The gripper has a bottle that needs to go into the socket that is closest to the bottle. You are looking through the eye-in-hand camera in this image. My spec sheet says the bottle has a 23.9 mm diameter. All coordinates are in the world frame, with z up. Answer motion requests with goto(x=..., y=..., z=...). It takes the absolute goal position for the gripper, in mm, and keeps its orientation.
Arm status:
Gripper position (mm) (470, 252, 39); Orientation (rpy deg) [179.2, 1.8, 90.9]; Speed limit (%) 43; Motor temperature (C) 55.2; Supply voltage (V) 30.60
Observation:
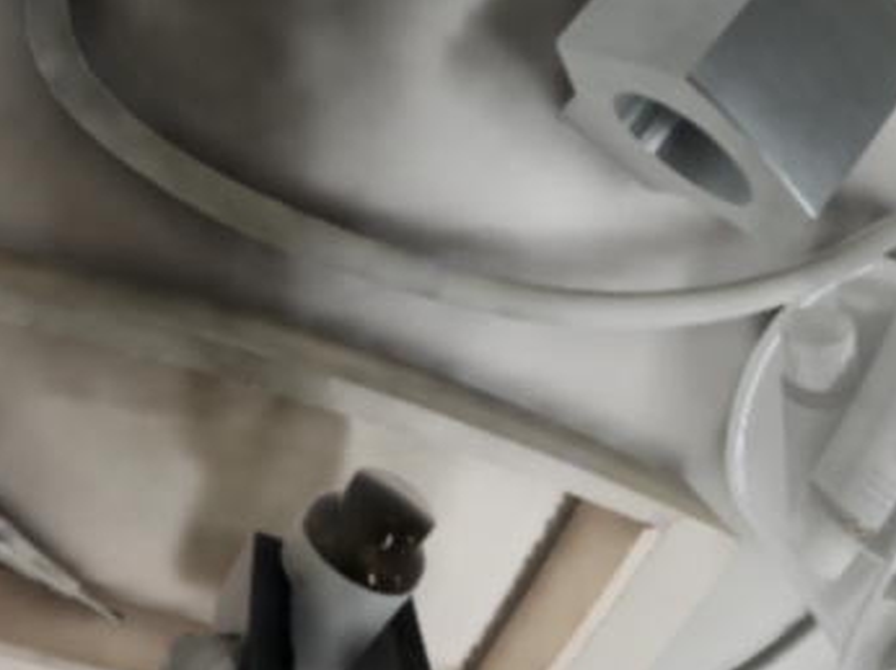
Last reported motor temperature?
55.2 C
